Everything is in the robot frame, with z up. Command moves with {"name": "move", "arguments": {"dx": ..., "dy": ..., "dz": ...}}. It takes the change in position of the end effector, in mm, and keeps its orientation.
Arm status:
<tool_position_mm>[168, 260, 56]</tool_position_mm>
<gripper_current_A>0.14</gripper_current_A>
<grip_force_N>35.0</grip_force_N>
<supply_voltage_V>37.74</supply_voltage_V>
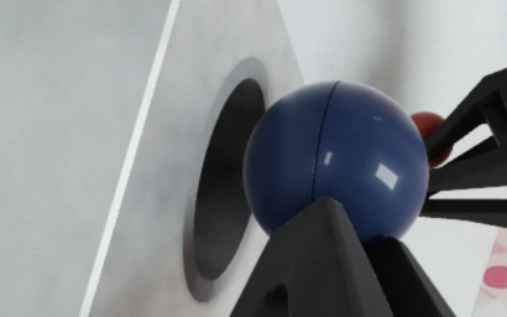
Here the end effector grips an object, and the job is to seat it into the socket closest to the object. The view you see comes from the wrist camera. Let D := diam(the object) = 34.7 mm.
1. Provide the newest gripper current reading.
0.14 A
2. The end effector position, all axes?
[168, 260, 56]
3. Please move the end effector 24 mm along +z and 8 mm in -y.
{"name": "move", "arguments": {"dx": 0, "dy": -8, "dz": 24}}
